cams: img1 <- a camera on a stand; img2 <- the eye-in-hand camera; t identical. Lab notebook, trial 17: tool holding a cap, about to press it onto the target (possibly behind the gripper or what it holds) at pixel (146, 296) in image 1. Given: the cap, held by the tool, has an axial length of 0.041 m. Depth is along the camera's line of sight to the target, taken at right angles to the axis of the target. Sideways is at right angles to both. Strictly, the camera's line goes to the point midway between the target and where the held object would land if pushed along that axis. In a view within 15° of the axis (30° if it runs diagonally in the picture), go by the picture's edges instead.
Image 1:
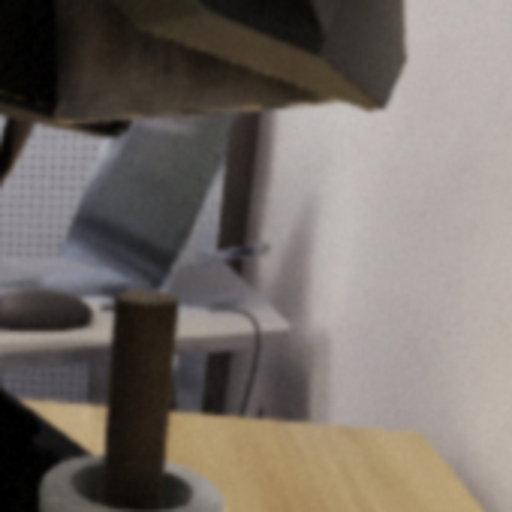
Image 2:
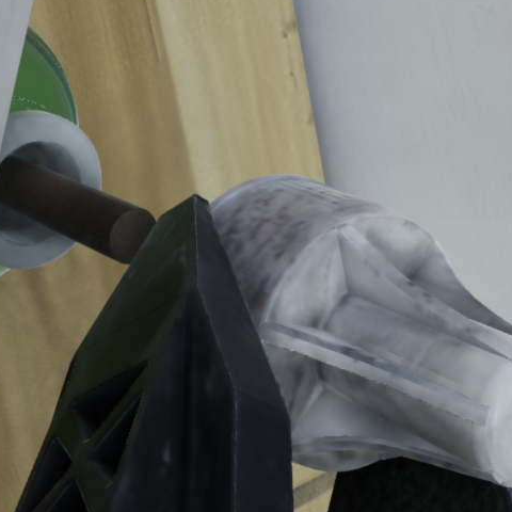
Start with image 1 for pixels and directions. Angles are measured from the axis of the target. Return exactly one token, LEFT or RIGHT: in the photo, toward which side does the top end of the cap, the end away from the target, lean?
LEFT
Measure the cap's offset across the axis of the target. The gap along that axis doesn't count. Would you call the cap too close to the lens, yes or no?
Yes
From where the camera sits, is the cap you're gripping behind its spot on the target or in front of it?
In front
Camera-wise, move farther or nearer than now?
Farther
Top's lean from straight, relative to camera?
5° away from the camera.
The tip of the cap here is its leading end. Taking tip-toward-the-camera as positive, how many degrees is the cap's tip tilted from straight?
5 degrees
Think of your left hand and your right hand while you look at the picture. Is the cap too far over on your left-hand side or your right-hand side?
It's too far over on the right-hand side.
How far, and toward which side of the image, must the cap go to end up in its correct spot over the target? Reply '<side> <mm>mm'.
left 3.3mm
